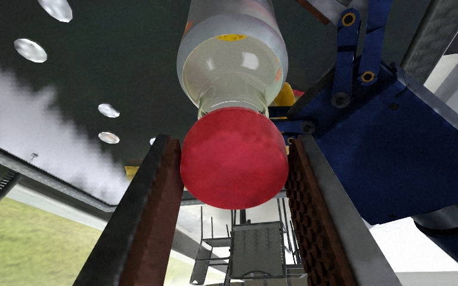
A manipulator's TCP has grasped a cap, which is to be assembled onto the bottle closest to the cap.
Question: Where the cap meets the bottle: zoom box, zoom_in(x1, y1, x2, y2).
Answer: zoom_in(140, 70, 290, 220)
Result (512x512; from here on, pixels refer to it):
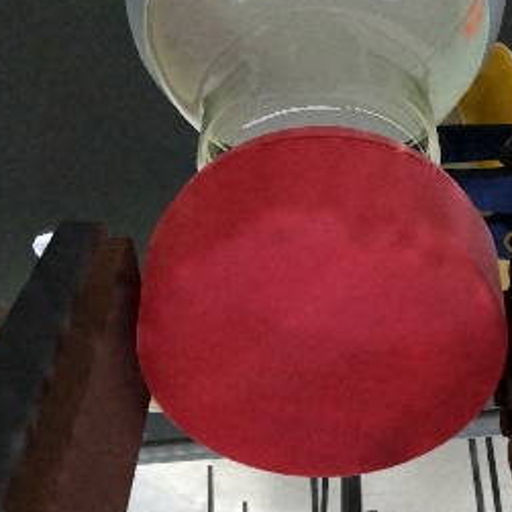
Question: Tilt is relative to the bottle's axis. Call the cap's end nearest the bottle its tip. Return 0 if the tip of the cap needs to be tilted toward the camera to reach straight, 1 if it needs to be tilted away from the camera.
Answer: 0
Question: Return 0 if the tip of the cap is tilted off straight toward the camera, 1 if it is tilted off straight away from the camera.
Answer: 1
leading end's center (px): (320, 261)
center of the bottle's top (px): (318, 190)
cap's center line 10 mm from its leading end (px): (321, 317)
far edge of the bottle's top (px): (319, 258)
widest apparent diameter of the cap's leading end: 315 px
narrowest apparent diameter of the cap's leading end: 251 px
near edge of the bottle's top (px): (317, 102)
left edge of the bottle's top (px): (202, 192)
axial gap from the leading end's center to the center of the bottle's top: 11.0 mm
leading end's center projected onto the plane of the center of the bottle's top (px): (318, 191)
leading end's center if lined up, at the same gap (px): (319, 260)
